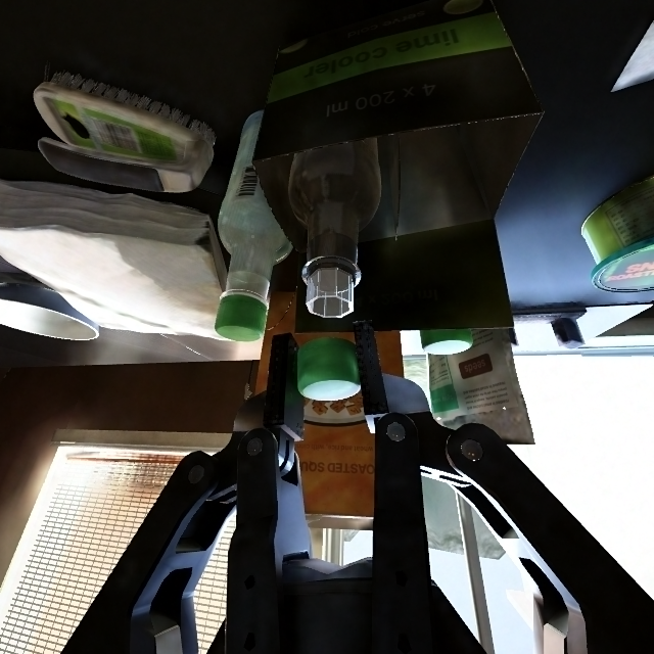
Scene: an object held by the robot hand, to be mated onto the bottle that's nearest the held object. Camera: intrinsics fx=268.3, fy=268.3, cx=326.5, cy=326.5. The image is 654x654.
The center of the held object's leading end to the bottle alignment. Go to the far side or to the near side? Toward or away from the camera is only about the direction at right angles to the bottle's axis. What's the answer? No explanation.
near side
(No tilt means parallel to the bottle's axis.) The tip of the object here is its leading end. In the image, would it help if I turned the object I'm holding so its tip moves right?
Yes
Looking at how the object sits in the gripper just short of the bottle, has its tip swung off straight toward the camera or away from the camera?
Its tip has swung 10° away from the camera.
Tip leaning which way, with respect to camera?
Away from the camera.
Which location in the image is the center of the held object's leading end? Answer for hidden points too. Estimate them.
(327, 352)
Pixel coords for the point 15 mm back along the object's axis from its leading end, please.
(330, 386)
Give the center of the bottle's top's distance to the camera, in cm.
11.4 cm
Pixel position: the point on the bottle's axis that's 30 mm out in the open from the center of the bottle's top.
(327, 377)
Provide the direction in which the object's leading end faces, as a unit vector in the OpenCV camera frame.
[-0.05, -0.83, 0.56]
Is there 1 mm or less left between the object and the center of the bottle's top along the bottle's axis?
no
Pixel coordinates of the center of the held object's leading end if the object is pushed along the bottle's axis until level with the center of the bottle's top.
(329, 316)
